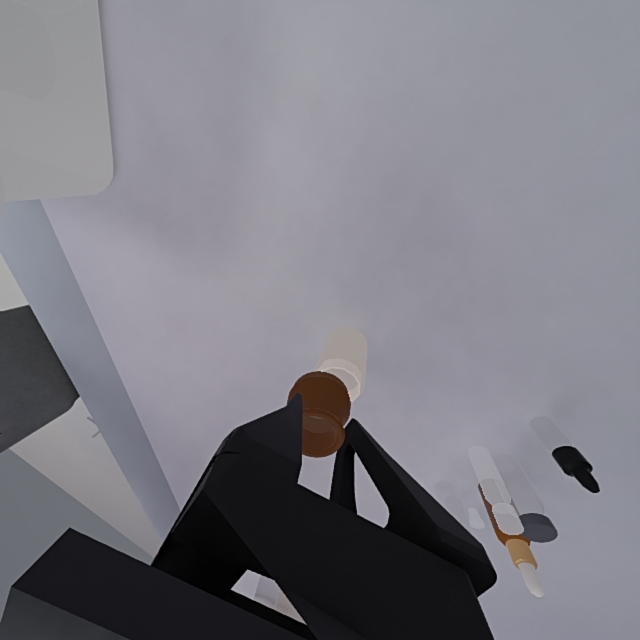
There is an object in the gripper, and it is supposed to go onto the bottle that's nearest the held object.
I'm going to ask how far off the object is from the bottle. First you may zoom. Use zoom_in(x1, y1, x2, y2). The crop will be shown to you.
zoom_in(250, 310, 390, 450)
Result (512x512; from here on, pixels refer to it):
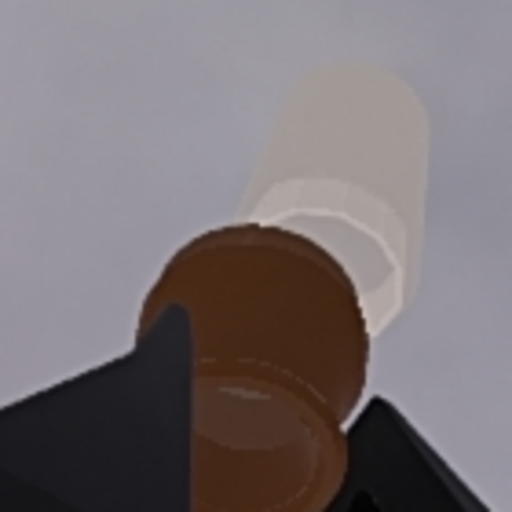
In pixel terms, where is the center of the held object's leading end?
(256, 314)
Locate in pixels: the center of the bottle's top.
(318, 279)
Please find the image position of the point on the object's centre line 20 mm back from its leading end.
(244, 392)
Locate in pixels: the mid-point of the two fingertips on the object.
(260, 380)
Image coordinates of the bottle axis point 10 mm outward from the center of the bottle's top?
(310, 312)
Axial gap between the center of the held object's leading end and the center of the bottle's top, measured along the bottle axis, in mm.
18.1 mm
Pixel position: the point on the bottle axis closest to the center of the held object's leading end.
(303, 341)
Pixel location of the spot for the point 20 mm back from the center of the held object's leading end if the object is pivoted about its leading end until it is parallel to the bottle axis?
(230, 397)
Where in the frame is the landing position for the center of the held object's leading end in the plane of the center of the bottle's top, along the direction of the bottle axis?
(275, 254)
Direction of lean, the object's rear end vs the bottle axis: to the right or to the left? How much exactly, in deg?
5.8 degrees right
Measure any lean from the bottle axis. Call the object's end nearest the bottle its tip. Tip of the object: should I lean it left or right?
Right.
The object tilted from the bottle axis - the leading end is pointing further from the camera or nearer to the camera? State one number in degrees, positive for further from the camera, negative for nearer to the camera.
5.1
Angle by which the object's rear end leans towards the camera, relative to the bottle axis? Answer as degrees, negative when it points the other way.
5.1
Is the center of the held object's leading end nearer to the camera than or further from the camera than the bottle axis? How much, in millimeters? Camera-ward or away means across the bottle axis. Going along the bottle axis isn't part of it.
2.8 mm nearer
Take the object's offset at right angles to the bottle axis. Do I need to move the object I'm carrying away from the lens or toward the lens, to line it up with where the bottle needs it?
I need to move it away from the lens.
